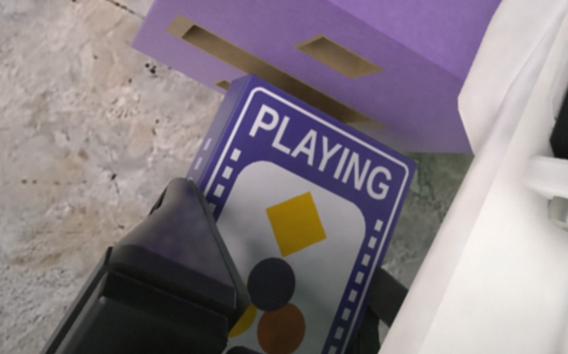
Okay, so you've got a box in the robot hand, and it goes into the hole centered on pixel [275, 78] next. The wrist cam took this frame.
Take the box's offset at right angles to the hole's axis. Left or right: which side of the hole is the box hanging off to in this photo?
right
